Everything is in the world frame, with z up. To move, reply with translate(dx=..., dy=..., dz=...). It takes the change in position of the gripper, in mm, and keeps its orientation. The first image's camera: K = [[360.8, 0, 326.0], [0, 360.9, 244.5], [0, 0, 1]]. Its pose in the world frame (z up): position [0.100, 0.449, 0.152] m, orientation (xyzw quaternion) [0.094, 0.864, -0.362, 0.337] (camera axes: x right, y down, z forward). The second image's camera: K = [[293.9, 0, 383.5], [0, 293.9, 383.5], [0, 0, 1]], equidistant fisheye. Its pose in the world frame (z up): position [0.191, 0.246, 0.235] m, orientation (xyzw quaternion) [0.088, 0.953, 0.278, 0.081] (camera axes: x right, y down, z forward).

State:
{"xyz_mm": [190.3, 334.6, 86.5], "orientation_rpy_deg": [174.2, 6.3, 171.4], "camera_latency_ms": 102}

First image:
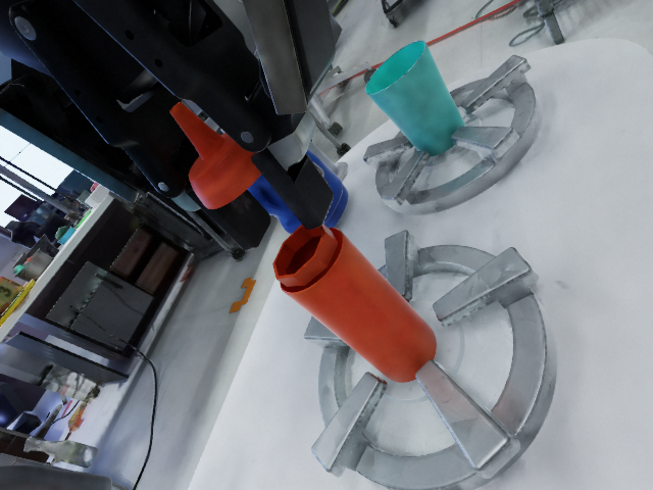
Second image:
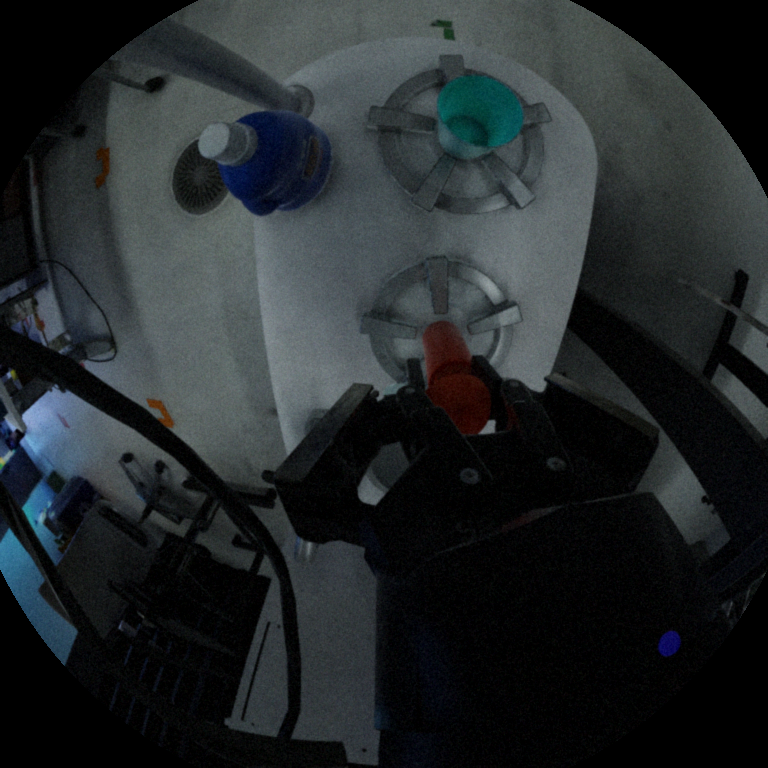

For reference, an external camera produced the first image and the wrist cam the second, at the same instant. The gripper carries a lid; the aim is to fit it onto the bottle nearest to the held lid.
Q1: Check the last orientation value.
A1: [174.2, 6.3, 171.4]

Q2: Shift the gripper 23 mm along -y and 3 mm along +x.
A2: translate(dx=3.0, dy=-23.0, dz=0.0)
